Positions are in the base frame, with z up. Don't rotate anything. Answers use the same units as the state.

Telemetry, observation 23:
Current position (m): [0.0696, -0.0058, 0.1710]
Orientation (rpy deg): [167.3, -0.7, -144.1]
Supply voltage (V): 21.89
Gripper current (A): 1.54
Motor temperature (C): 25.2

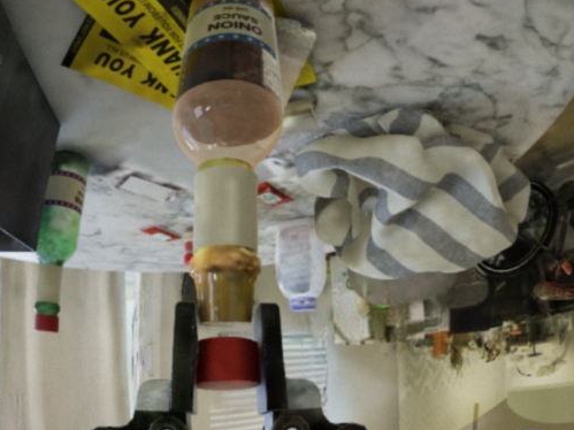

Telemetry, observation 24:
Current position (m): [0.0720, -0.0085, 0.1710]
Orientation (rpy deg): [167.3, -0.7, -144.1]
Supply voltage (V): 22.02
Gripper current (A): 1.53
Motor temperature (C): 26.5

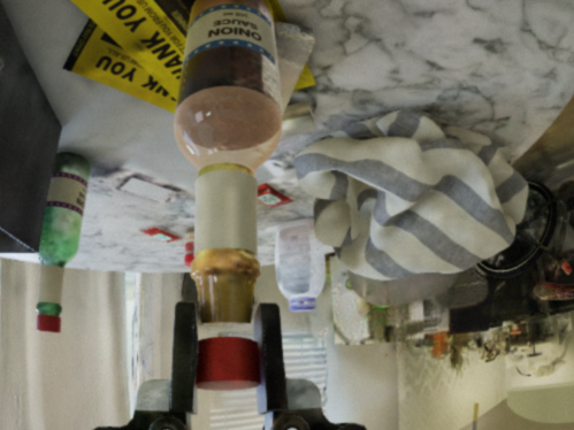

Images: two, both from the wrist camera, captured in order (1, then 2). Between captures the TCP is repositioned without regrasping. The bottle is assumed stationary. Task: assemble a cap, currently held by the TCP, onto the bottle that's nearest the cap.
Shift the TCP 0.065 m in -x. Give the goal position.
[0.0070, -0.0085, 0.1710]
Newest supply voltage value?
22.02 V
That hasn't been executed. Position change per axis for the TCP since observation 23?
[0.0024, -0.0027, 0.0000]
